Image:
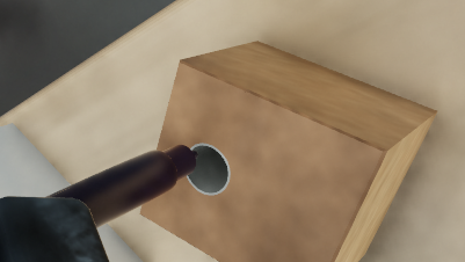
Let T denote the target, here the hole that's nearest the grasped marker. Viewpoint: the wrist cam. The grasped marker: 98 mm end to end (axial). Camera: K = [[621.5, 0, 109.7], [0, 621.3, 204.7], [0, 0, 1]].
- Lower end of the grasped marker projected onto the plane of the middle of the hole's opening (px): [198, 152]
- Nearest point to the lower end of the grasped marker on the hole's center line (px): [204, 170]
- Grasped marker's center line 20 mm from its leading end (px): [158, 172]
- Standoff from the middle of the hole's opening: 1.3 mm
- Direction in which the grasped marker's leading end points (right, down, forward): [0.62, -0.31, 0.72]
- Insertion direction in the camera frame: [0.62, -0.30, 0.72]

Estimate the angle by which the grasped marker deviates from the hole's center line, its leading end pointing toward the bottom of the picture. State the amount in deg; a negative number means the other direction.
-0.8

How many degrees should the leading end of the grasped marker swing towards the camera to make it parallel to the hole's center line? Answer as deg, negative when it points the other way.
0.2
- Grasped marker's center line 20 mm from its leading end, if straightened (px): [157, 171]
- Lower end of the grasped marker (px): [195, 153]
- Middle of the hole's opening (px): [206, 169]
